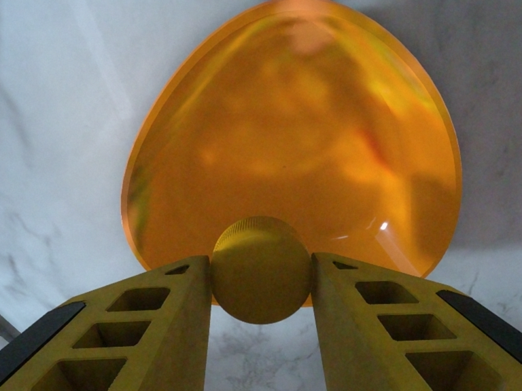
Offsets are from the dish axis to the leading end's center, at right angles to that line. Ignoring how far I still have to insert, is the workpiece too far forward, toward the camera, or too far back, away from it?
It's too far back.
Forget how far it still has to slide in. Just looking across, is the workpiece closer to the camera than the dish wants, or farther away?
farther away
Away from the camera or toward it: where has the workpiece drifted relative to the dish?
Away from it
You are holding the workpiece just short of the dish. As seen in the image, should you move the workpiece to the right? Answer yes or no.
Yes
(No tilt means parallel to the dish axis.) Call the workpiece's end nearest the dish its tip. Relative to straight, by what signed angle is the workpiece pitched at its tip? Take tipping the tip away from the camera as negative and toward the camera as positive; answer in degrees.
-23°
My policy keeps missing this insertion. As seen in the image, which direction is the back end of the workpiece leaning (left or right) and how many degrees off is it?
Right, 3 degrees
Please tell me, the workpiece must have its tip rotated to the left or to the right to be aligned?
To the right.
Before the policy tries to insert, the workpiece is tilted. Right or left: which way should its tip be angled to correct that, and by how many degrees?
Right, 3 degrees
